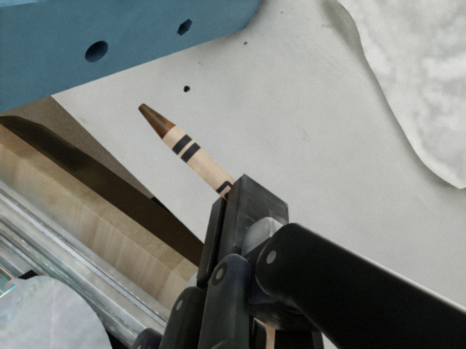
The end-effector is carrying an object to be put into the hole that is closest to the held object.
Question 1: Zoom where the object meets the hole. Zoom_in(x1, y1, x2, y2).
zoom_in(30, 10, 220, 200)
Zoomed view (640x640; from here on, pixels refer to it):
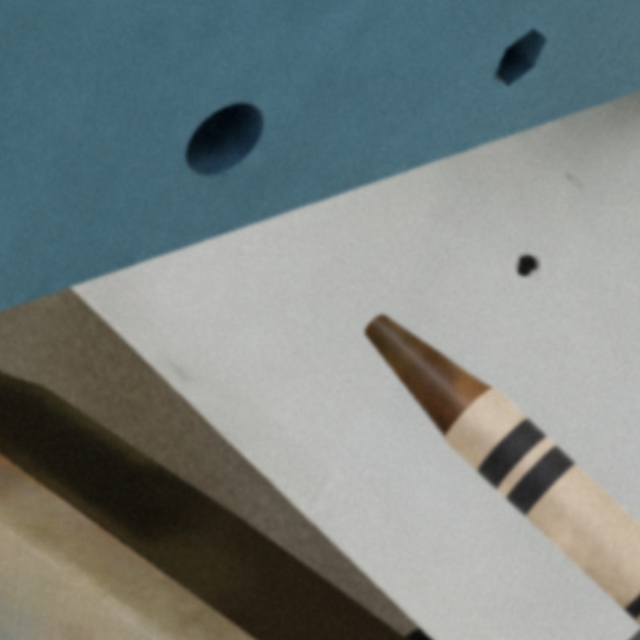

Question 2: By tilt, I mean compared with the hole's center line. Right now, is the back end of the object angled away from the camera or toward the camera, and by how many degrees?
Away from the camera, 6 degrees

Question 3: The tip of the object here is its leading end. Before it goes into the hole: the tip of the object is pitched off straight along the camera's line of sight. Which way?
Toward the lens

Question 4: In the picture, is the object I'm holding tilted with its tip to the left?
Yes

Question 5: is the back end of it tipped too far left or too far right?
right

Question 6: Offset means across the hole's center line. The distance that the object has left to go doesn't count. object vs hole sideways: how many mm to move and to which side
1.6 mm, right

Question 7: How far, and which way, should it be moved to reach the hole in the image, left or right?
1.6 mm right

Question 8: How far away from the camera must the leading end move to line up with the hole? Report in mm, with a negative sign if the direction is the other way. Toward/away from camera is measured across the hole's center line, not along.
1.6

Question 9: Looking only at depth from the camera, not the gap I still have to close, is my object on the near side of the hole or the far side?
It's on the near side.
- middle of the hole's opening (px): (225,139)
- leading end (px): (373,322)
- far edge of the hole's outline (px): (243,159)
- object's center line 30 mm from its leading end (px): (584,521)
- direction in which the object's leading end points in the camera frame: [-0.73, -0.69, -0.06]
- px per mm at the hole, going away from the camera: 5.6
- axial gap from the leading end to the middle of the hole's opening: 26.1 mm
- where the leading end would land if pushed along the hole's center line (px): (207,143)
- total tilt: 7 deg
